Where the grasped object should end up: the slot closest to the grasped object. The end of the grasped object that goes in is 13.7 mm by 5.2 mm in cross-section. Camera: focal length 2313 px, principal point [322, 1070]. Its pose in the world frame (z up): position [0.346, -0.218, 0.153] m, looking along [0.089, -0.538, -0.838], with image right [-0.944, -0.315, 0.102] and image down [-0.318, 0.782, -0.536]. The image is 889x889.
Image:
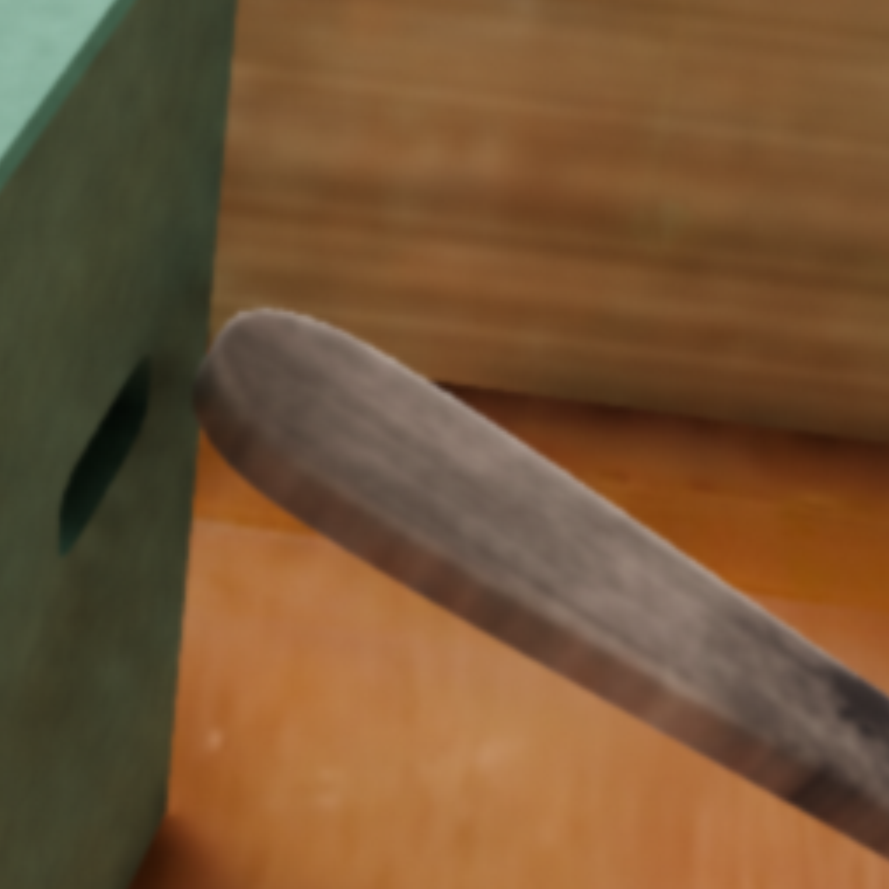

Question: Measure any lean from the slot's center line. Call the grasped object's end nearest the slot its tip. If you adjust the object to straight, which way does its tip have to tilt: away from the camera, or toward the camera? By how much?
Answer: Away from the camera, 14 degrees
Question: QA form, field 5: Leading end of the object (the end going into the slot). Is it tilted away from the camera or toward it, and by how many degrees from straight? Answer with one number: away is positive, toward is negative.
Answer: -14°
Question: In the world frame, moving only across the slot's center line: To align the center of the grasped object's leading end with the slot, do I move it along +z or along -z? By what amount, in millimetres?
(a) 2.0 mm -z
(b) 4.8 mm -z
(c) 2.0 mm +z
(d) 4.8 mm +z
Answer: a
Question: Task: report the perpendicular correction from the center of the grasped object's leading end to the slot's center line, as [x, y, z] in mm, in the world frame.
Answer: [0.0, 8.9, -2.0]
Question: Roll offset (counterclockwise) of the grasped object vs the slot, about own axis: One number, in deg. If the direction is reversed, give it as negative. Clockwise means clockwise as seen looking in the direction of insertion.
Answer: 1
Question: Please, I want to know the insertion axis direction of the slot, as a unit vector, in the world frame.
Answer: [1.00, 0.00, 0.00]
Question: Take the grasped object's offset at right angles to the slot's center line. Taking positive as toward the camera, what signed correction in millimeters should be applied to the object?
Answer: +5.2 mm
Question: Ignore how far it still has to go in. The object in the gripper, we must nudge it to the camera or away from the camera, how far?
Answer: To the camera, 5.2 mm.
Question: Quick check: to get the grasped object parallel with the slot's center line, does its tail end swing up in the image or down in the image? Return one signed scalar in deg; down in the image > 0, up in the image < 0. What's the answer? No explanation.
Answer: -14
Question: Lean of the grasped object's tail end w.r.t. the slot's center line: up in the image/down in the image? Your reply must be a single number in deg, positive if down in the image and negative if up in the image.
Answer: 14
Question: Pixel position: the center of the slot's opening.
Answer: [105, 454]
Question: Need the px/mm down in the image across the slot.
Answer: 17.0
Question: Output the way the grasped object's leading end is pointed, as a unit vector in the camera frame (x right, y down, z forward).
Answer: [-0.85, -0.48, -0.20]
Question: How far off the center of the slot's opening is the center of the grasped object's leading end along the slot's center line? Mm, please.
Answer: 3.2 mm
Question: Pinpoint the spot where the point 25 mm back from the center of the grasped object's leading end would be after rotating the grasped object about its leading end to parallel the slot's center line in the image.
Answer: [595, 472]
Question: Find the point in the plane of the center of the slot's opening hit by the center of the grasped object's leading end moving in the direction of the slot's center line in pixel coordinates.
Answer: [159, 337]
